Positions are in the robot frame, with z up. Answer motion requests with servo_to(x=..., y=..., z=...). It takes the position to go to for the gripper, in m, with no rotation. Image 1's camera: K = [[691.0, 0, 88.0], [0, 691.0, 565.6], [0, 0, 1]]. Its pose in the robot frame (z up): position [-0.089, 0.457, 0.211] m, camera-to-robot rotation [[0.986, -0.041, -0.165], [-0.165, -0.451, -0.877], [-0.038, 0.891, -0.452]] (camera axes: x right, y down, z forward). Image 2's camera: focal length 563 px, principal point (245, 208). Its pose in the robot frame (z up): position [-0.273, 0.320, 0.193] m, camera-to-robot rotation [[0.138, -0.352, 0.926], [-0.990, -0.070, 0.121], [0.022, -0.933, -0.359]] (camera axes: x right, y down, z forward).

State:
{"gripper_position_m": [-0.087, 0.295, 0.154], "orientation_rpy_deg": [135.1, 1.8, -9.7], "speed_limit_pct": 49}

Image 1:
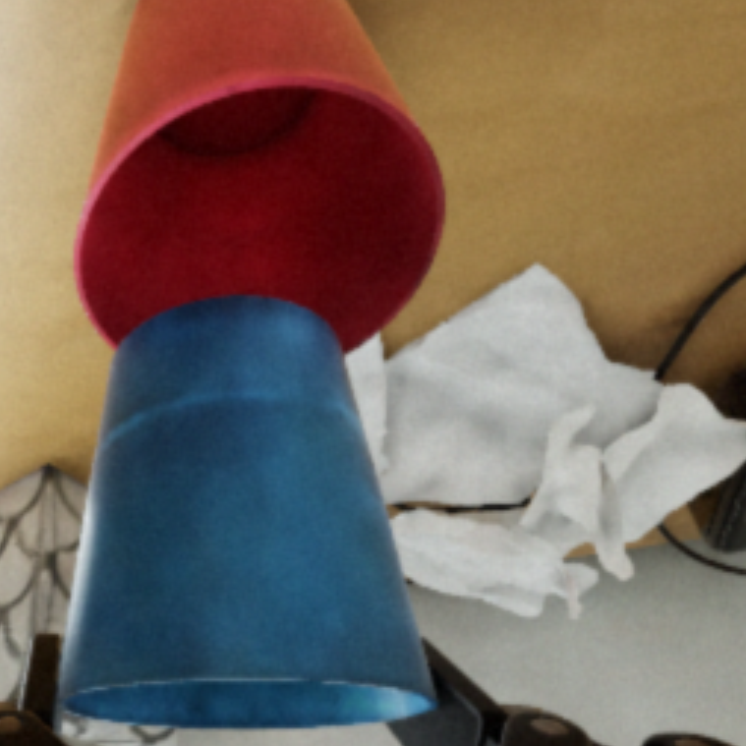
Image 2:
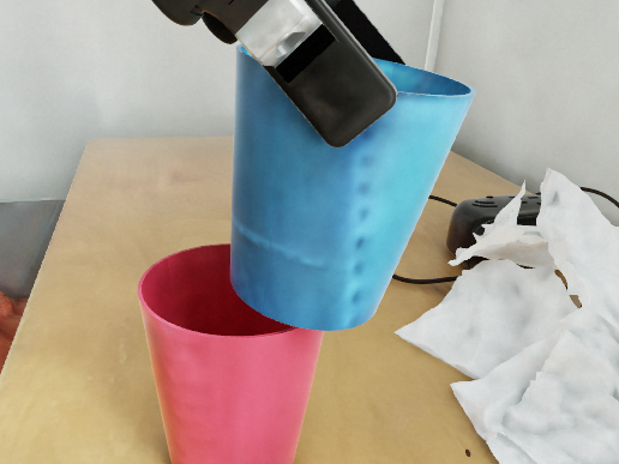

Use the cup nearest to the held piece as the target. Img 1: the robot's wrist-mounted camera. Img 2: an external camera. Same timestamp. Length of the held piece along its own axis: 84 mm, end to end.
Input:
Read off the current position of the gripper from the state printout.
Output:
[-0.087, 0.295, 0.154]
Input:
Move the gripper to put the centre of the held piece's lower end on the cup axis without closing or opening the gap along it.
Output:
servo_to(x=-0.081, y=0.322, z=0.154)
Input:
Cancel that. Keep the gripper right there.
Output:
servo_to(x=-0.087, y=0.295, z=0.154)
